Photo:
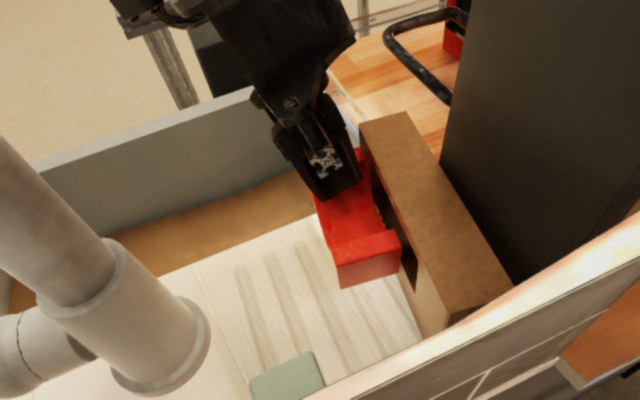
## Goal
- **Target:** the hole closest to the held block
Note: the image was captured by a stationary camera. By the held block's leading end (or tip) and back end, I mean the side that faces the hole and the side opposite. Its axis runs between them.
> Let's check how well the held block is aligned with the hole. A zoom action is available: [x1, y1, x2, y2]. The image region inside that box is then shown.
[230, 70, 520, 360]
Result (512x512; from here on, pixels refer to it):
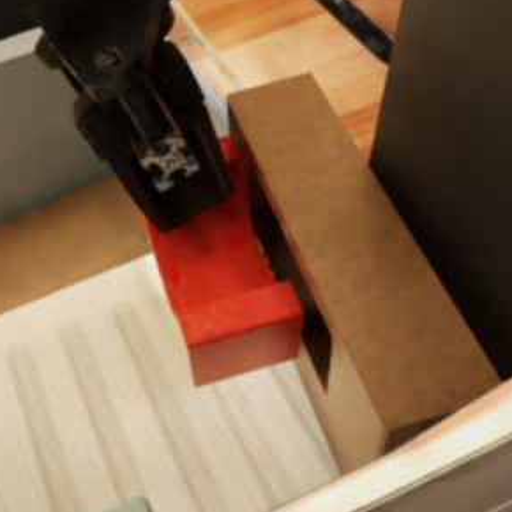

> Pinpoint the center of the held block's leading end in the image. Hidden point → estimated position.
(263, 243)

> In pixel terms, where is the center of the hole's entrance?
(285, 270)

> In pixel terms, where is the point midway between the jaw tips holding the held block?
(193, 190)

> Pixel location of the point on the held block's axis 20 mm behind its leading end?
(195, 262)

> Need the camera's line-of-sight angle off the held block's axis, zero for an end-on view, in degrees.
79.5 degrees

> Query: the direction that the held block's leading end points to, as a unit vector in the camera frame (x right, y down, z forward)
[0.96, -0.27, 0.05]

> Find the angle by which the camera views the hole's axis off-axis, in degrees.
78.4 degrees

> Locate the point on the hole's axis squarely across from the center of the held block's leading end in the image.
(280, 272)

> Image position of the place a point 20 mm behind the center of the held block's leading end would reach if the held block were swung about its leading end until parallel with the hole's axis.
(195, 262)

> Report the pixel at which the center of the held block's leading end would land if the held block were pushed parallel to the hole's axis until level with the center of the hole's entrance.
(267, 242)

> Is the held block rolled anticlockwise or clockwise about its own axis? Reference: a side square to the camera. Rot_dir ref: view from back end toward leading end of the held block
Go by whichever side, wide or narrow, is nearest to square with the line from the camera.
anticlockwise

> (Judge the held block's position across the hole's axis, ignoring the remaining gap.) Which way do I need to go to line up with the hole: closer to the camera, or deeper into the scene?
Closer to the camera.

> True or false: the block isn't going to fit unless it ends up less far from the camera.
True

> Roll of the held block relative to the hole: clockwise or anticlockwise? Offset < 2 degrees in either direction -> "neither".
clockwise

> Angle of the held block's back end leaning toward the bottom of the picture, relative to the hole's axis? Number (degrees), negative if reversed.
+0.4

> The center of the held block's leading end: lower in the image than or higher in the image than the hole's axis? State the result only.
higher

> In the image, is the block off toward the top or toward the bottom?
Top
